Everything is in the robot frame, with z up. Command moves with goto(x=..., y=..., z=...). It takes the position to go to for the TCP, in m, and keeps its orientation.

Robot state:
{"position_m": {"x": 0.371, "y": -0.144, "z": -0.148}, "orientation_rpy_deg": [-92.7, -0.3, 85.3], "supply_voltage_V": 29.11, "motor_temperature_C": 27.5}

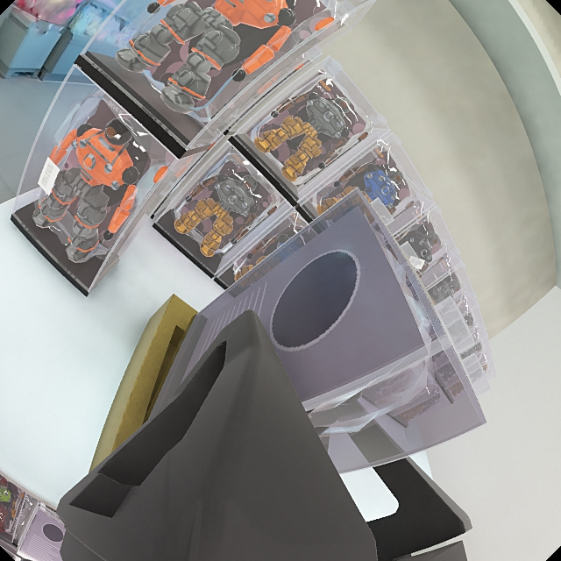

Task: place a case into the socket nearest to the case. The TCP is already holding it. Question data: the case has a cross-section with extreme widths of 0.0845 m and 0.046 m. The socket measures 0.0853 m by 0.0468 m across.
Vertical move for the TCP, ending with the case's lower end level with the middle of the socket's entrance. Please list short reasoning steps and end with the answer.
Now at {"x": 0.371, "y": -0.144, "z": -0.148}
Move by {"x": 0.000, "y": 0.000, "z": -0.010}
x: 0.371 + 0.000 = 0.371
y: -0.144 + 0.000 = -0.144
z: -0.148 - 0.010 = -0.158
=> goto(x=0.371, y=-0.144, z=-0.158)
